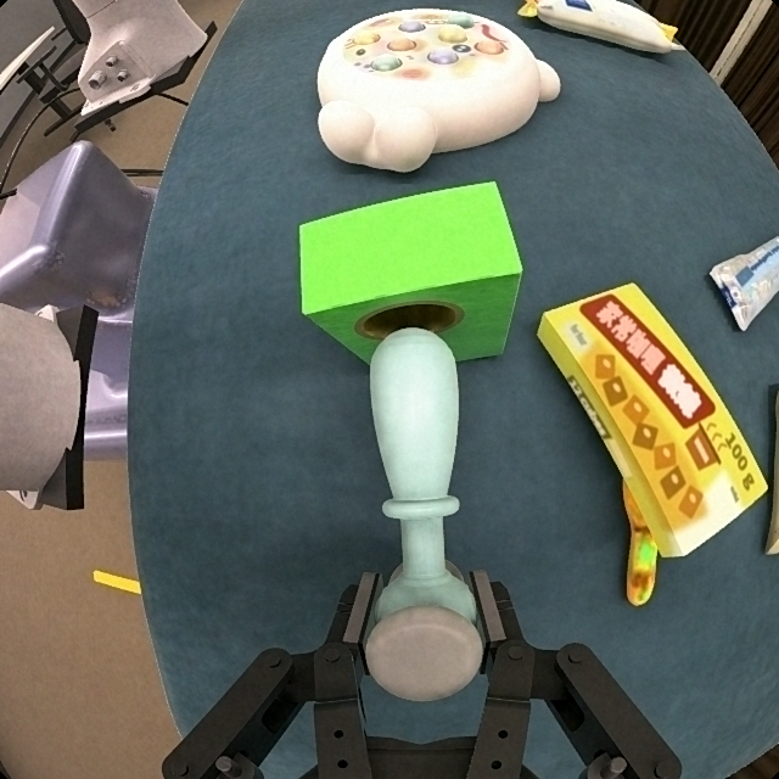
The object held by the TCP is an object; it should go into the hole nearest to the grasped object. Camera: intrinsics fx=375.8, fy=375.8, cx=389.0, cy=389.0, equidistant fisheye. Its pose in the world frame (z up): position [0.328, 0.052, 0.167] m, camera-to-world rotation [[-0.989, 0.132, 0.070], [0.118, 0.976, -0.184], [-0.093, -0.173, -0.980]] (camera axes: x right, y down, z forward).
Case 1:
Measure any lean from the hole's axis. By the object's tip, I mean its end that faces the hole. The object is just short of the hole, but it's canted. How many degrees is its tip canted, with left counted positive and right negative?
-4°
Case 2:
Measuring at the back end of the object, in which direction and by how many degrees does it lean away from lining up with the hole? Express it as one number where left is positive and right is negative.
+4°
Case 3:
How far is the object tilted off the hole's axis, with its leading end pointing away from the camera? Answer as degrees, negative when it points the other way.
1
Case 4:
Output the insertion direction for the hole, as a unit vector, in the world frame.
[0.00, -1.00, 0.00]
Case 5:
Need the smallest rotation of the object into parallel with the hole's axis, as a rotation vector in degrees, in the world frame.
[-1, 0, 4]
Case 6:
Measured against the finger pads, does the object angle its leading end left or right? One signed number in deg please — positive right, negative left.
-1
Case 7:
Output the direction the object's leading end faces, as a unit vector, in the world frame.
[-0.07, -1.00, -0.02]
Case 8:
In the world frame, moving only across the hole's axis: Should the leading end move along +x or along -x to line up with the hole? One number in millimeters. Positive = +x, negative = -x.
-0.2
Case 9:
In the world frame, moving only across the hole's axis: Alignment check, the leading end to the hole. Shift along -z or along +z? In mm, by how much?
+z, 0.1 mm
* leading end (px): (410, 329)
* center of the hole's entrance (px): (409, 322)
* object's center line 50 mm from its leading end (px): (418, 462)
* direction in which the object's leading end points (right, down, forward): [-0.05, -0.98, 0.20]
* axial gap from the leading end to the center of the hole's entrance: 2.7 mm
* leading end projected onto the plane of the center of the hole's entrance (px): (409, 323)
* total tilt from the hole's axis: 4 degrees
